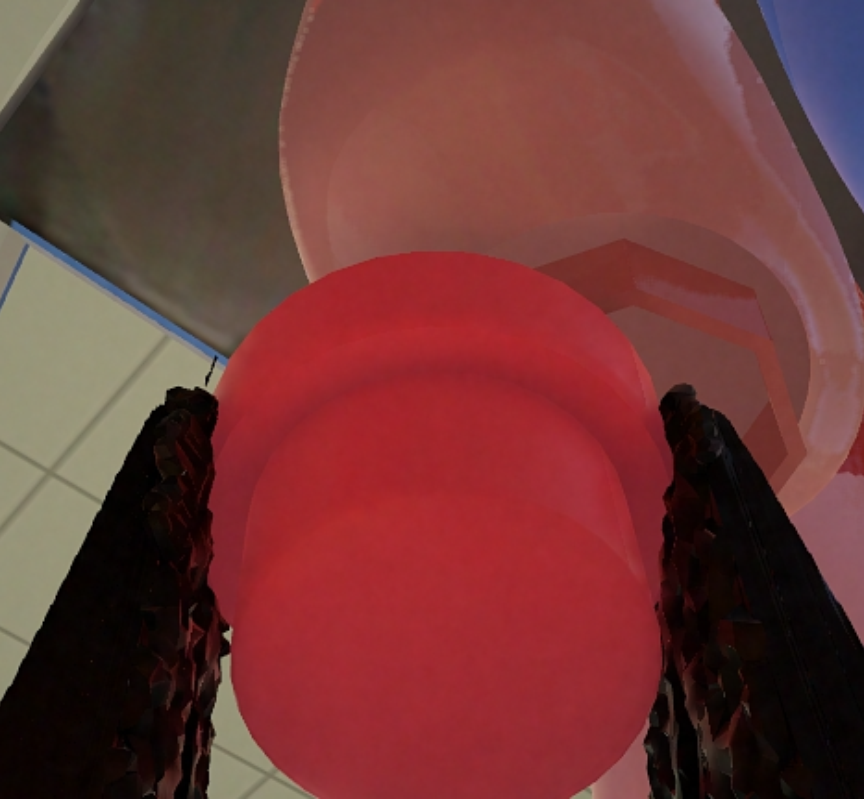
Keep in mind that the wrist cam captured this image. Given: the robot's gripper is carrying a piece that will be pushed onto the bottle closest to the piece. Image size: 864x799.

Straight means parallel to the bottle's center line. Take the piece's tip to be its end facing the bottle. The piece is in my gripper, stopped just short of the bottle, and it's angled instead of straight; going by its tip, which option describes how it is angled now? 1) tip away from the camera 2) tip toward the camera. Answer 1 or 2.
1
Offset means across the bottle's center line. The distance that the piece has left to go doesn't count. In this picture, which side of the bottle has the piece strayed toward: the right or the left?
It has strayed toward the left.
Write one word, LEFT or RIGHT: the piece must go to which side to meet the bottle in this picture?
RIGHT
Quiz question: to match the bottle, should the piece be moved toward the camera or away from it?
Away from it
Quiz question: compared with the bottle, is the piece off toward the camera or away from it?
Toward it
